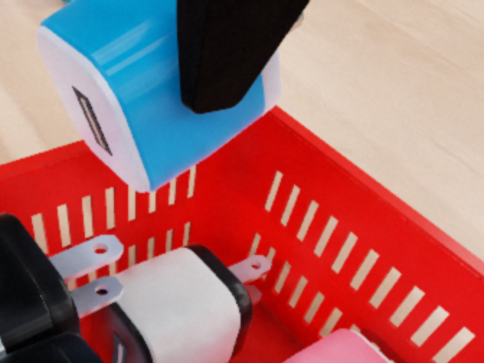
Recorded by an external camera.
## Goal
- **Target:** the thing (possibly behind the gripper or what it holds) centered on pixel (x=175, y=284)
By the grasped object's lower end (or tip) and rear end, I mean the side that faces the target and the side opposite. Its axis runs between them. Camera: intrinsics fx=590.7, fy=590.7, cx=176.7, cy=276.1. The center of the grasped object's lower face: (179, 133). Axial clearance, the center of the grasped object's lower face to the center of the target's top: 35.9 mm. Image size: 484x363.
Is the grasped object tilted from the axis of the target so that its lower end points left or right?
Right
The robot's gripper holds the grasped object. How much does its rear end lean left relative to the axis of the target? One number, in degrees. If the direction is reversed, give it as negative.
17
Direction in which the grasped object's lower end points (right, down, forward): [0.20, 0.59, 0.78]
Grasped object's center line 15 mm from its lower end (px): (163, 72)
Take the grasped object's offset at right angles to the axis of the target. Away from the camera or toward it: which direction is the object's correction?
Toward the camera.
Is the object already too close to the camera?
No
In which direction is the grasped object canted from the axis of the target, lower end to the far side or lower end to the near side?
Far side
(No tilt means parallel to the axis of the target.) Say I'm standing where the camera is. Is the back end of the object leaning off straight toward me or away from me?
Toward
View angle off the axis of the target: 41°
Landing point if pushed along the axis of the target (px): (163, 252)
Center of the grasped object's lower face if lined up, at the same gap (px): (194, 166)
